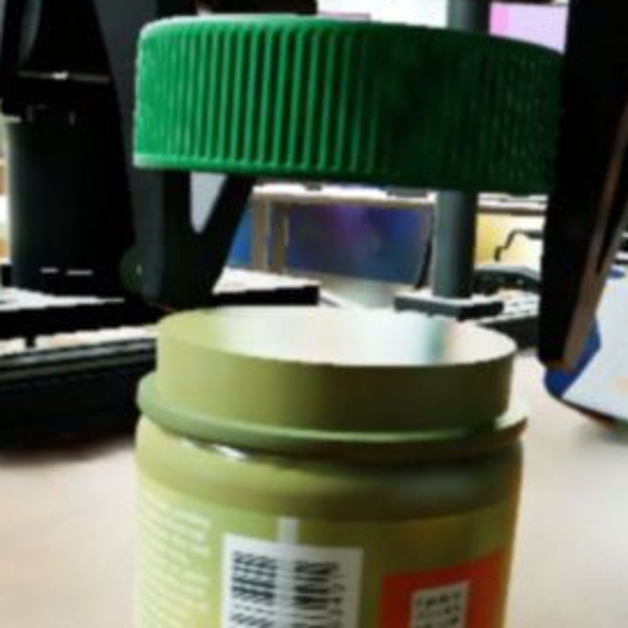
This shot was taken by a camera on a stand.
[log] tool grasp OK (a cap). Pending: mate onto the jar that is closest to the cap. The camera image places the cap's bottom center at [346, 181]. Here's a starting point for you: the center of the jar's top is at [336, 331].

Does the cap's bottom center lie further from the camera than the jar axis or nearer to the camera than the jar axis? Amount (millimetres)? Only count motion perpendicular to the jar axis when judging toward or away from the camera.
Hard to tell from this view: somewhere between 6.0 mm nearer and 5.0 mm further. I'd look again from closer, or from another side.
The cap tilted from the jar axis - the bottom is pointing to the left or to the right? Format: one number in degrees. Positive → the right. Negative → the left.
-0.9
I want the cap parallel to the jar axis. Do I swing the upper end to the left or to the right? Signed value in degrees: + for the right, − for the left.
-0.9
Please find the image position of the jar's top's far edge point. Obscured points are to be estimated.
[338, 307]
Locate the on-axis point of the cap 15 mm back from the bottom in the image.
[353, 80]
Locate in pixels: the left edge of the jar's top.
[158, 320]
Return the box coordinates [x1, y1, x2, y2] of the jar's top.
[157, 305, 516, 366]
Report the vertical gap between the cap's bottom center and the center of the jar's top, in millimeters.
24.0
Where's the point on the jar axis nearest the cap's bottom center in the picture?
[346, 181]
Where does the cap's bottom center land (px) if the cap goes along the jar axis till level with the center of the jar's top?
[336, 331]
